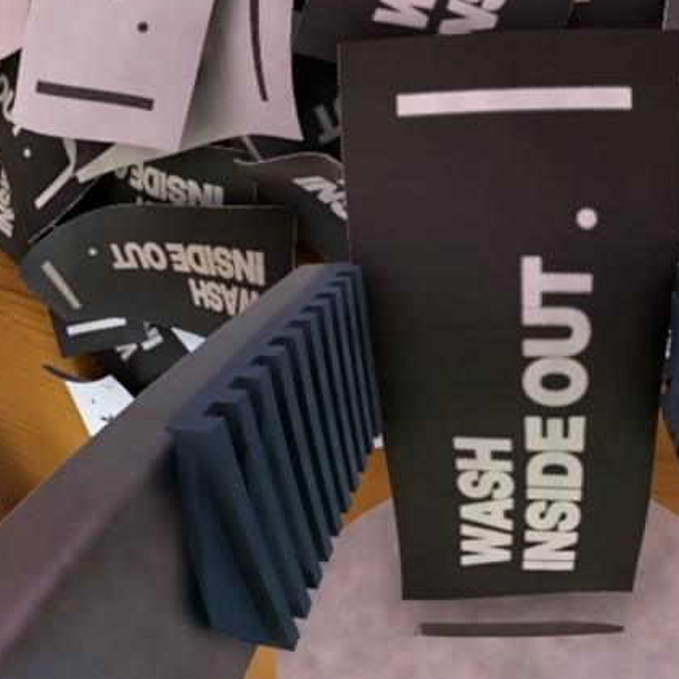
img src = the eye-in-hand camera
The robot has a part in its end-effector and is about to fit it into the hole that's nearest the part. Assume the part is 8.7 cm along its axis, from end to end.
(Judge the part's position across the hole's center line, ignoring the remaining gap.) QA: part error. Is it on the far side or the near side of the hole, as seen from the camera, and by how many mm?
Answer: Near side, 2.3 mm
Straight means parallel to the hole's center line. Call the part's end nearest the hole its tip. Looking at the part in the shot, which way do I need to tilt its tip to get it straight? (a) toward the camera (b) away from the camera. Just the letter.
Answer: b
